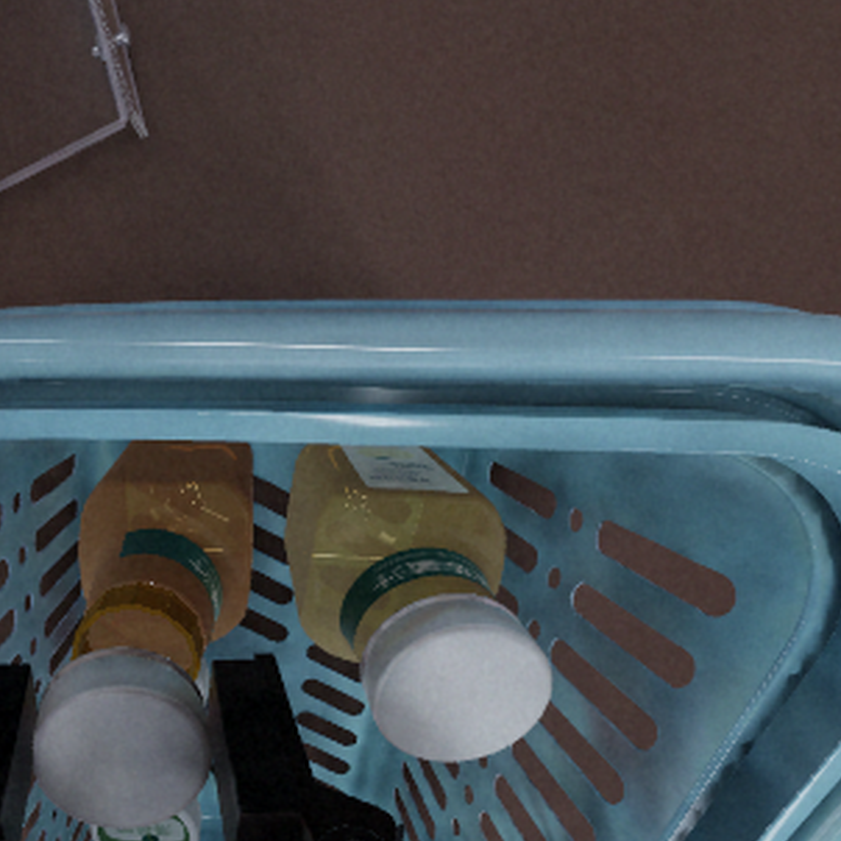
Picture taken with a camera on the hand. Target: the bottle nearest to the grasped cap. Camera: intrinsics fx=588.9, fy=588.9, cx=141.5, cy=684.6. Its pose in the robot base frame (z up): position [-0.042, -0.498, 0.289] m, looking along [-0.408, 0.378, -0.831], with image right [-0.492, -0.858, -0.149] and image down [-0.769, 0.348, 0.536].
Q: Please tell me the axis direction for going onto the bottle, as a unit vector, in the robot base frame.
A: [0.00, 0.00, -1.00]

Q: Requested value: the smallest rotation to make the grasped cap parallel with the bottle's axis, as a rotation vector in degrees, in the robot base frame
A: [-9, 3, 0]

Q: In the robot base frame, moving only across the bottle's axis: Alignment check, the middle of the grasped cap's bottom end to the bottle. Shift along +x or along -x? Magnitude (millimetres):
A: +x, 5.0 mm

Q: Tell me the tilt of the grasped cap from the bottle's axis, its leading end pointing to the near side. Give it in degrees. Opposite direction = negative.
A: -4

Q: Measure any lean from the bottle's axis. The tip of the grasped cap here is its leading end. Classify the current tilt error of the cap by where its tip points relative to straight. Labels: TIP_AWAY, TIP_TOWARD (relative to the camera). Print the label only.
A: TIP_AWAY

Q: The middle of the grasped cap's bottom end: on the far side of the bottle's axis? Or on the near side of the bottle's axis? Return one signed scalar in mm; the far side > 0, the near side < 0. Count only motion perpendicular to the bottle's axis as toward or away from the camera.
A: +5.8

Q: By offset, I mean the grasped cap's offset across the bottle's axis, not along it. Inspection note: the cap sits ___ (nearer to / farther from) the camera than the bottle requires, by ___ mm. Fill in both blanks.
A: Farther from, 5.8 mm

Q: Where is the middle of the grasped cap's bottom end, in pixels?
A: [122, 719]

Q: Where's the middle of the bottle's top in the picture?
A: [134, 663]

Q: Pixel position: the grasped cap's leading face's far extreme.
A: [104, 782]

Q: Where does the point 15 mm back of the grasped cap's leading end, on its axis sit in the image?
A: [122, 759]

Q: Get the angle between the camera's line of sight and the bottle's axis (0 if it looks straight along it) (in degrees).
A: 32°

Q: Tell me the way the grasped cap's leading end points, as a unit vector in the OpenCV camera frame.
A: [-0.02, -0.52, 0.86]

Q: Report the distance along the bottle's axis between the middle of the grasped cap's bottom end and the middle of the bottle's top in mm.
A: 16.0 mm

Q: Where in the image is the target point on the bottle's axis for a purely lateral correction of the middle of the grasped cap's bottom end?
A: [123, 698]

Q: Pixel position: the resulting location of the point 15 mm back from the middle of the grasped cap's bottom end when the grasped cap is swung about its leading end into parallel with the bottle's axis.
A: [110, 760]

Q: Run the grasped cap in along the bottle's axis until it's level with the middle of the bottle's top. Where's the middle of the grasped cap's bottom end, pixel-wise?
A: [133, 683]

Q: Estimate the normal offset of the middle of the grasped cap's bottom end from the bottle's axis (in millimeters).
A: 6.0 mm
